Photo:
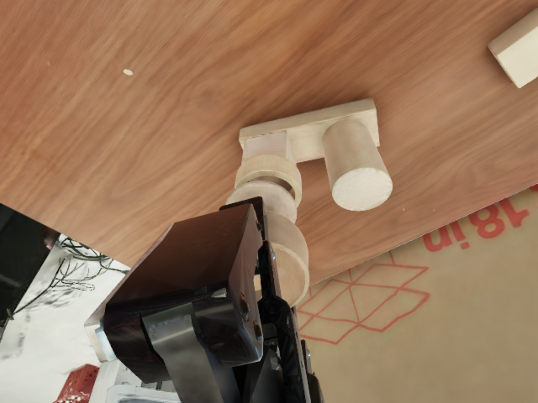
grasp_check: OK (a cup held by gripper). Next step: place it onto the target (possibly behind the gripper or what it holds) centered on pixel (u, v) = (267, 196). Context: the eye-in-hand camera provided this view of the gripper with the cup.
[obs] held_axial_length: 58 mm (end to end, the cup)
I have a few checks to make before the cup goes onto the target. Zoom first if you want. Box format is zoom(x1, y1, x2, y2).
zoom(120, 90, 380, 350)
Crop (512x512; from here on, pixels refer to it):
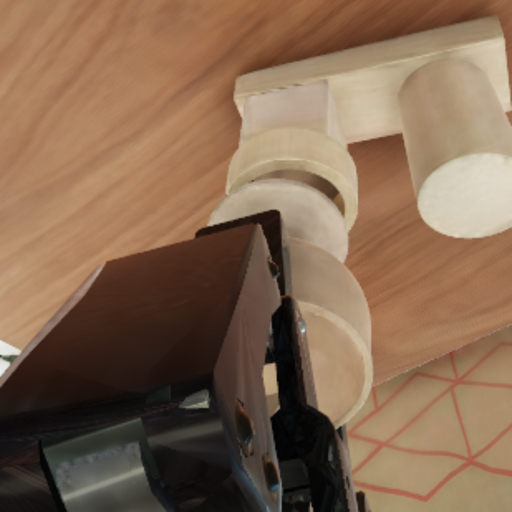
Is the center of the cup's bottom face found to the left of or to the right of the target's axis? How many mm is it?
left, 3.7 mm
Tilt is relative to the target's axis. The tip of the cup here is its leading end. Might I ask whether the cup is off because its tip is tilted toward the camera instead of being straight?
No
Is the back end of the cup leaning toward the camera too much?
Yes
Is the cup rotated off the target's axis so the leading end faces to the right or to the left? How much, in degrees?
left, 1°
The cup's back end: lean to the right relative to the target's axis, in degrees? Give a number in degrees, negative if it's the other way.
1
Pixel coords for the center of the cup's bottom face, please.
[277, 237]
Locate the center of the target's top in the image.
[290, 210]
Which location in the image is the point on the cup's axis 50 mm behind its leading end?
[273, 354]
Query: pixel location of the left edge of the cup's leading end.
[206, 234]
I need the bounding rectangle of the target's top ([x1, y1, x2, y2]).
[223, 159, 358, 254]
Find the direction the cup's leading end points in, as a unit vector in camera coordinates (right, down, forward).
[0.00, -0.54, 0.84]
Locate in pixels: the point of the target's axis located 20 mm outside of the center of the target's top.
[288, 259]
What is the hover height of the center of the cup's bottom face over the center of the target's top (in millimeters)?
9.9 mm
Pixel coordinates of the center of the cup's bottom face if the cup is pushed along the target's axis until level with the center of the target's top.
[278, 214]
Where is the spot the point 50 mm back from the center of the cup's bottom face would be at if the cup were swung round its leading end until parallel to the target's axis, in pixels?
[268, 384]
